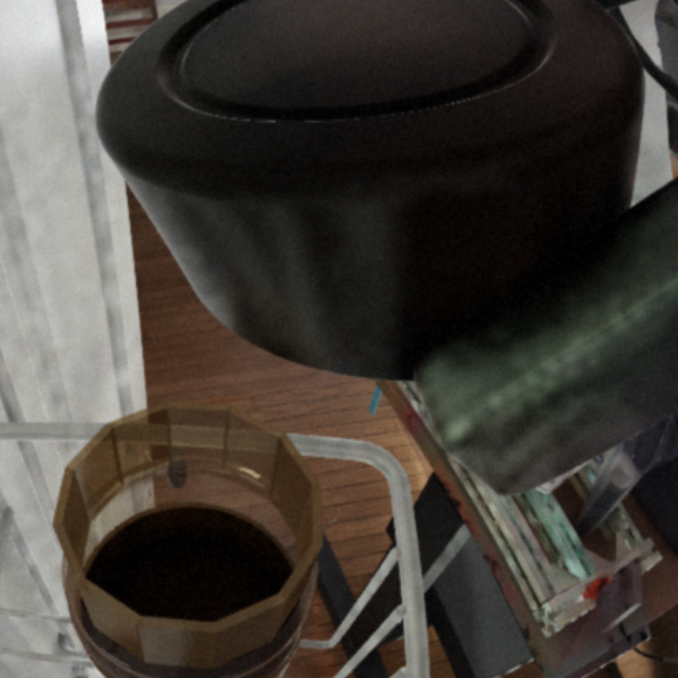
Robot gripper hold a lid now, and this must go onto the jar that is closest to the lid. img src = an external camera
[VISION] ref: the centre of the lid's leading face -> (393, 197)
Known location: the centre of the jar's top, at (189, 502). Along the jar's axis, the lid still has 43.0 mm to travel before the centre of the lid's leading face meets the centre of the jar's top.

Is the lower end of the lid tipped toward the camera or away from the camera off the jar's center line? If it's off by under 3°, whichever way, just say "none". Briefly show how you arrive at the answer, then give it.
If it were straight, the lid would be seen about 64° from end-on
It's seen about 50° from end-on
Its rear end leans 64 - 50 = 14° toward the camera, so its lower end points away from the camera
So: Away
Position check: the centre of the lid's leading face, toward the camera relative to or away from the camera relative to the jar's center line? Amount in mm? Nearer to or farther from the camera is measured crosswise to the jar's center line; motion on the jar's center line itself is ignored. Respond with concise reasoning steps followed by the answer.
Lower end at (393, 197), jar at (189, 502)
Gap along the axis ≈ 43.0 mm
Pushed straight on, it lands at (328, 458)
Its miss has a component of 68.6 px away from the camera
Scale that way ≈ 5.71 px/mm
Offset = 68.6 / 5.71 = 12.0 mm
So: Away, 12.0 mm
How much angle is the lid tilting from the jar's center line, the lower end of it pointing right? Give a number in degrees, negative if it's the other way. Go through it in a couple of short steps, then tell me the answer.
Lower end at (393, 197)
10 mm back along its center line: (374, 113)
If it were straight, that would be at (409, 105)
The difference has a component of 36.6 px left
At about 11.47 px/mm, that's 36.6 / 11.47 = 3.2 mm
Its rear end leans asin(3.2 / 10) = 19° that way, so its lower end points right
So: 19
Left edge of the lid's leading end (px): (184, 218)
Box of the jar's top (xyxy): [54, 400, 323, 631]
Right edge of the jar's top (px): (325, 528)
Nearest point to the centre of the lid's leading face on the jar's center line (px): (181, 230)
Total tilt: 23°
